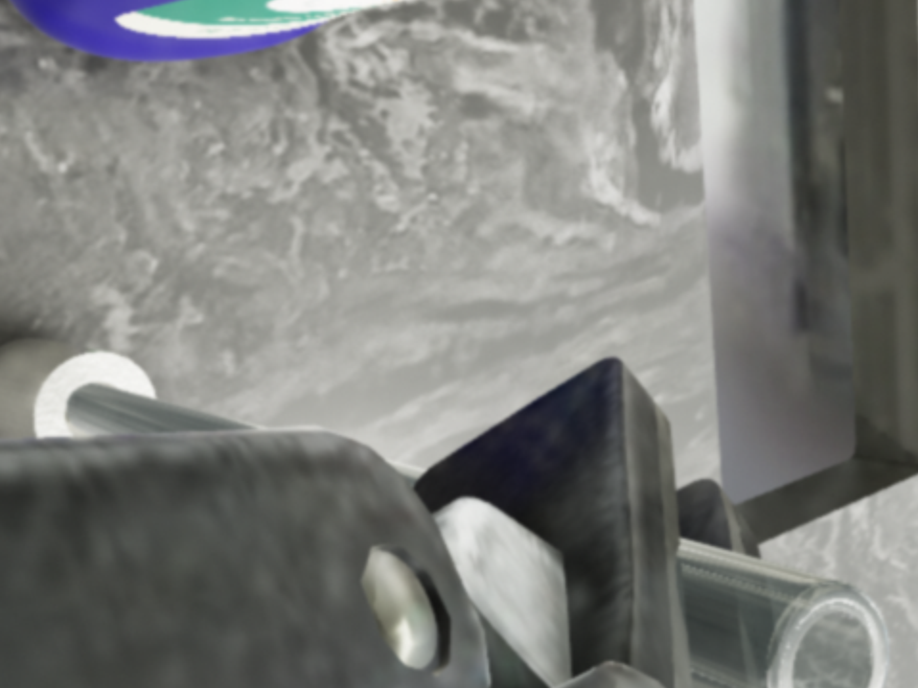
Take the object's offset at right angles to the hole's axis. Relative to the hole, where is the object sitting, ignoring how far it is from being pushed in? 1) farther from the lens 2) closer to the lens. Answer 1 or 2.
2

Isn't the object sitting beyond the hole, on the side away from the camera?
No

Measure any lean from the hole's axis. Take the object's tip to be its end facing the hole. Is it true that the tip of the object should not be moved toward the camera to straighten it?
No

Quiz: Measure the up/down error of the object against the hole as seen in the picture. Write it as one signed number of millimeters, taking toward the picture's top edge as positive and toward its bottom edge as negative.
+0.9 mm
